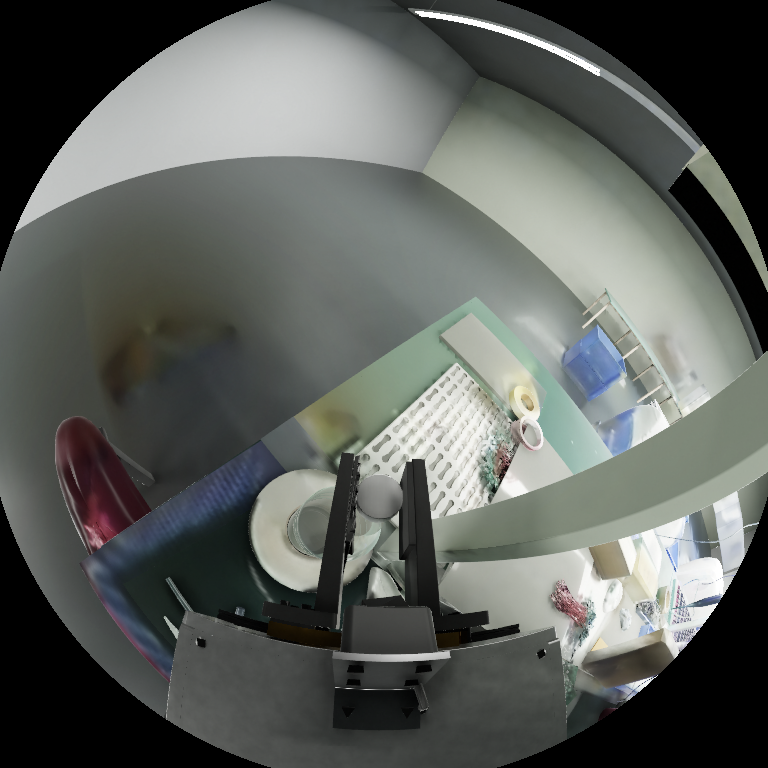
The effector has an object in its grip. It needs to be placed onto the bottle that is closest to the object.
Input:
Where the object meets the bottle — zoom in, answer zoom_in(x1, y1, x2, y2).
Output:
zoom_in(300, 460, 410, 570)
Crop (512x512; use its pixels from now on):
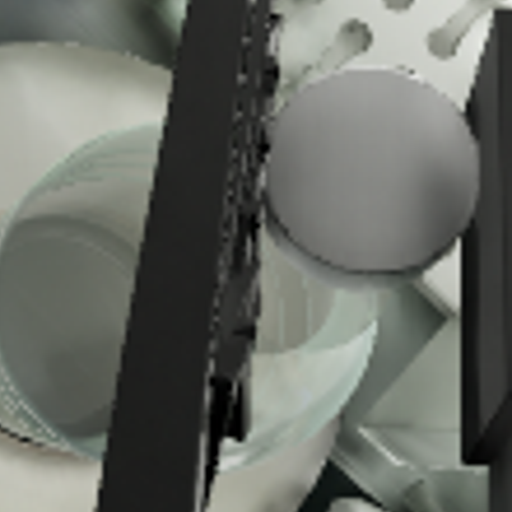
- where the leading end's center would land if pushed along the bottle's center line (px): (340, 202)
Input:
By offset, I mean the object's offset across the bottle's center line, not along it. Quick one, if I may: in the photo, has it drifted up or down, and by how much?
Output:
Up, 6.3 mm
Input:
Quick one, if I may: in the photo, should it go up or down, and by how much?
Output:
Down, 6.3 mm
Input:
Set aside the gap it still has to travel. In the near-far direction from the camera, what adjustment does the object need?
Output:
Move it nearer the camera.
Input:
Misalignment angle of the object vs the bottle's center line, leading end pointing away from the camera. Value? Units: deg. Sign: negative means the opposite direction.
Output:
14
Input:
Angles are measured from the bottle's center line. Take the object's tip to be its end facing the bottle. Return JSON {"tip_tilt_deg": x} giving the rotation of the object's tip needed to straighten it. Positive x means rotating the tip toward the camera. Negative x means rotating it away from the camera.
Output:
{"tip_tilt_deg": 14}
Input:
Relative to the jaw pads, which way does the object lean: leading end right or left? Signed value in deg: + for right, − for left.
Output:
-1
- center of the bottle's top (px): (310, 265)
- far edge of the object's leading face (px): (454, 156)
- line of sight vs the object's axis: 14°
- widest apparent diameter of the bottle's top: 176 px
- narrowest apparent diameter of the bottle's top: 167 px
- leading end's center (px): (361, 194)
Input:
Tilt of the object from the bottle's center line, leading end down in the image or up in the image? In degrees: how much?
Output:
down, 9°
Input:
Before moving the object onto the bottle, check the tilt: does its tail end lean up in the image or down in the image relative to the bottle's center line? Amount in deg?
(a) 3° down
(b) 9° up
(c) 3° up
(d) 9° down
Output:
b
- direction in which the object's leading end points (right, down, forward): [-0.11, 0.60, 0.79]
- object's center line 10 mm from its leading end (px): (369, 175)
